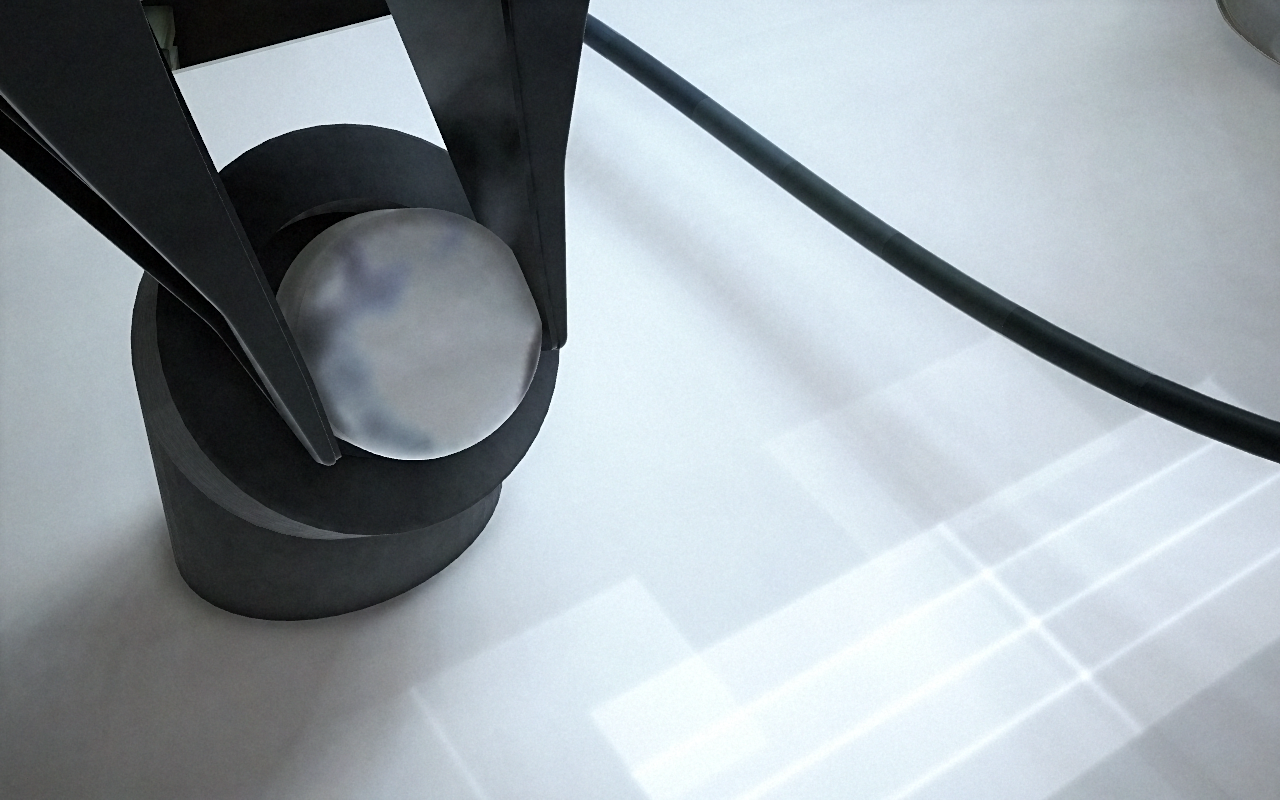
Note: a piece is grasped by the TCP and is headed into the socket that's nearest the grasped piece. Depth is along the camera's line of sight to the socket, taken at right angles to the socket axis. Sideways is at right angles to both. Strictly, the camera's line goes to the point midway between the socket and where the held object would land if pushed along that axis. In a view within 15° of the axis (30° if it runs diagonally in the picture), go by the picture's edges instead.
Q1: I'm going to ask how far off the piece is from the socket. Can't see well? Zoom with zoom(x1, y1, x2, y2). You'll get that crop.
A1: zoom(110, 40, 630, 560)
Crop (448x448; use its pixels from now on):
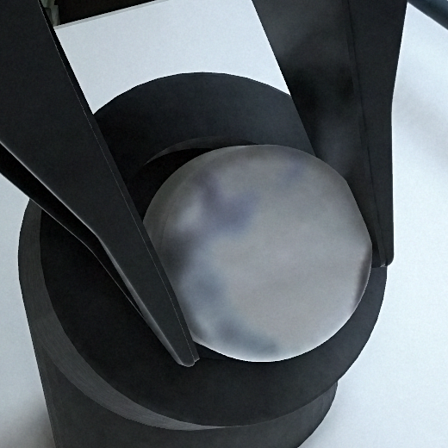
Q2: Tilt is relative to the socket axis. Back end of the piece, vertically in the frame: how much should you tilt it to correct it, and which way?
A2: 11°, up
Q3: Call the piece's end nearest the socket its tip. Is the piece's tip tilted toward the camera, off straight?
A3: No.
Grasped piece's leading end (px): (244, 249)
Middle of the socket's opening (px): (226, 246)
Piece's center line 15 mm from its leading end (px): (267, 255)
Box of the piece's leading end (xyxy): [138, 145, 343, 350]
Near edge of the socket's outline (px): (123, 297)
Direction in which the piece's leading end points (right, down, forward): [-0.44, -0.12, 0.89]
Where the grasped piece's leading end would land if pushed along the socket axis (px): (230, 256)
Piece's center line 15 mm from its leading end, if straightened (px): (270, 237)
